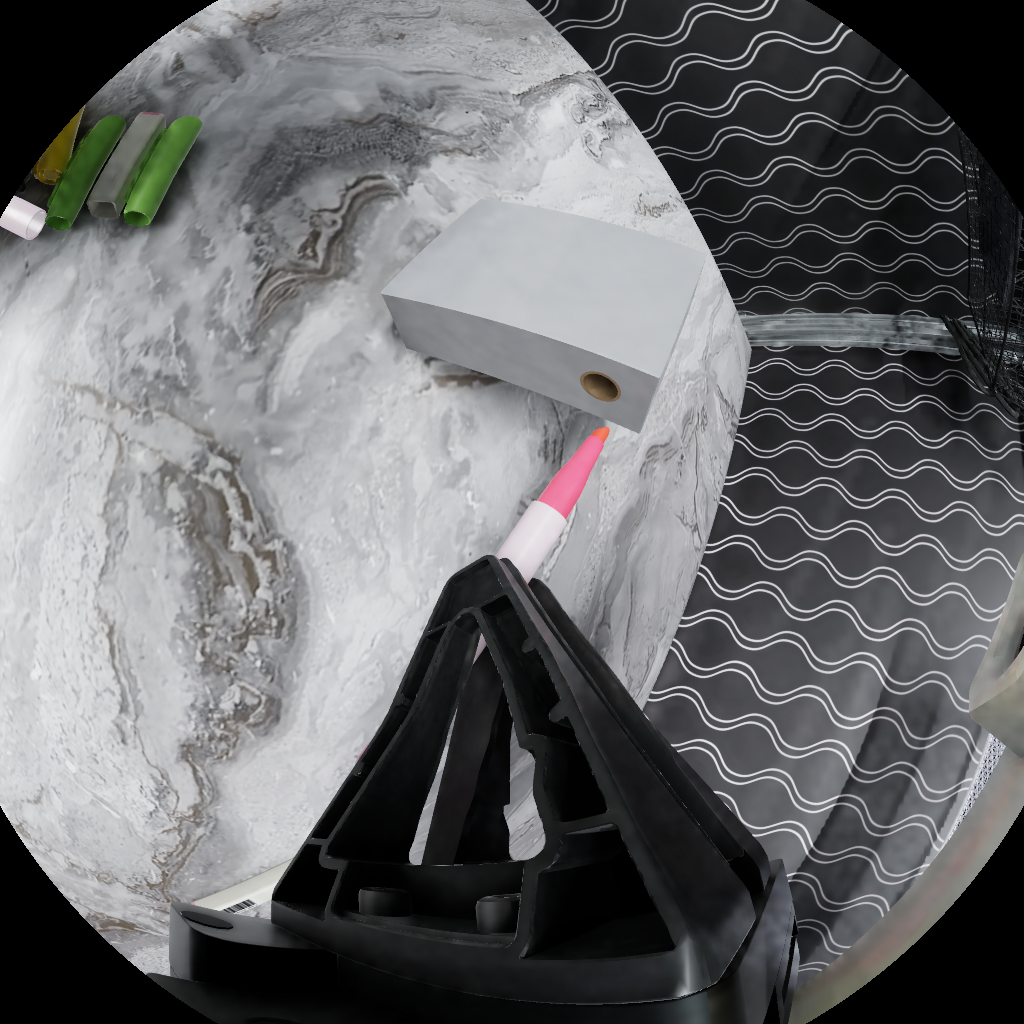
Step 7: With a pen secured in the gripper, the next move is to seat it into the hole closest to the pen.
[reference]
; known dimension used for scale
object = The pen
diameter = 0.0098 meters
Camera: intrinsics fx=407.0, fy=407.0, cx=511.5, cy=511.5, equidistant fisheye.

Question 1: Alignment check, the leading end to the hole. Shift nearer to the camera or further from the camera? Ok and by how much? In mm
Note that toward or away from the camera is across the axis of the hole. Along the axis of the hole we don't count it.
further, 3 mm
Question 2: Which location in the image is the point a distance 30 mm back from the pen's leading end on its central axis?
(543, 522)
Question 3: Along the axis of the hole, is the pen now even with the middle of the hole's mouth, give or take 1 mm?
no
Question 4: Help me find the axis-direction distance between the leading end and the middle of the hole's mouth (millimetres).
13 mm
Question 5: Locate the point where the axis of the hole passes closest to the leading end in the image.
(582, 422)
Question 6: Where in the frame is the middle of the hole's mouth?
(600, 387)
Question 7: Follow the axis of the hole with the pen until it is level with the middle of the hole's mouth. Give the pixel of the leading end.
(622, 391)
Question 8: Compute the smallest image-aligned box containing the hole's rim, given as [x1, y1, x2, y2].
[583, 373, 617, 399]
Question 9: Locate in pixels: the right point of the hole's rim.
(617, 395)
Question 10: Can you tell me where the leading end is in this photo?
(604, 427)
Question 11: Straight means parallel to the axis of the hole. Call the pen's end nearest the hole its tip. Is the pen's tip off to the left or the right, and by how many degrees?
The right, 6°
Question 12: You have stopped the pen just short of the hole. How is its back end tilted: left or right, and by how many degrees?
Left, 6°
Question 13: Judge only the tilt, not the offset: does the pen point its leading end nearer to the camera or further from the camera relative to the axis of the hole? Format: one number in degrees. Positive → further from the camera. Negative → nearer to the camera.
-1
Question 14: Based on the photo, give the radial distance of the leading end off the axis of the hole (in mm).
7 mm
